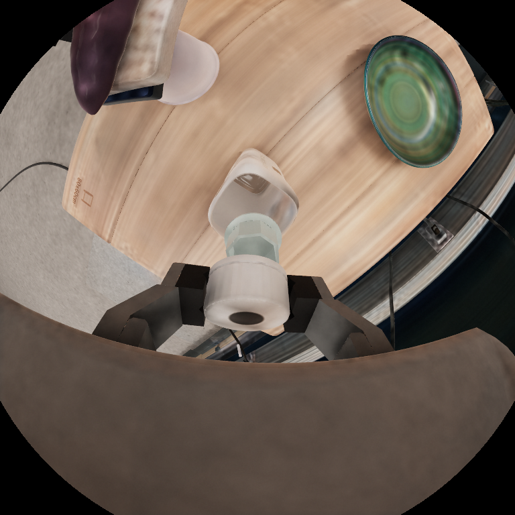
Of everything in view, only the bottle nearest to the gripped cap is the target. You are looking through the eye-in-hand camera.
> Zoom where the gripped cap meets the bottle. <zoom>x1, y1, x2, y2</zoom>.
<zoom>180, 190, 320, 330</zoom>
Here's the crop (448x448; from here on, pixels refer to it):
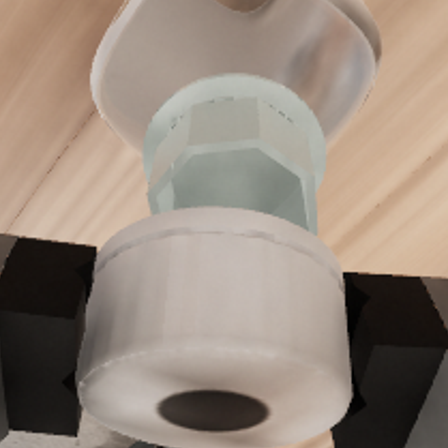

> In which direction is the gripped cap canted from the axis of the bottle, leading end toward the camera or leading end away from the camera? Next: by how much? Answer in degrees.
Toward, 16 degrees

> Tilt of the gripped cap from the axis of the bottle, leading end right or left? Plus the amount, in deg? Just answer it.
Right, 1 degree

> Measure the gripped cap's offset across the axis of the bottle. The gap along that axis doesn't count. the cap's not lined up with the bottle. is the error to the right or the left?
to the left

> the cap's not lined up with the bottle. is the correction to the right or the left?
to the right

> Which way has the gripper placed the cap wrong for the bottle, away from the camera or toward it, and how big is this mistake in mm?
Toward the camera, 0.7 mm.

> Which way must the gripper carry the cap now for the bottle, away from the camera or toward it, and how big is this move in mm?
Away from the camera, 0.7 mm.
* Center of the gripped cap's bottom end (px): (217, 284)
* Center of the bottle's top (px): (234, 215)
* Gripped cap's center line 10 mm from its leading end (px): (214, 354)
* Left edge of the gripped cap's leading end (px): (94, 280)
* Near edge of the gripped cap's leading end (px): (216, 203)
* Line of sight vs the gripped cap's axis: 57 degrees
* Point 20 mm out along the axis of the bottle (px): (233, 308)
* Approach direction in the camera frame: [-0.02, -0.57, 0.82]
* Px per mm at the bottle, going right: 6.8
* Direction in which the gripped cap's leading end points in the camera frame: [0.01, -0.78, 0.63]
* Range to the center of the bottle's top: 9.6 cm
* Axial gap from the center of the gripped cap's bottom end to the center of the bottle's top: 16.3 mm
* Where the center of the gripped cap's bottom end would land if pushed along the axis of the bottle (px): (220, 211)
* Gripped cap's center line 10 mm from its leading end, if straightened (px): (216, 341)
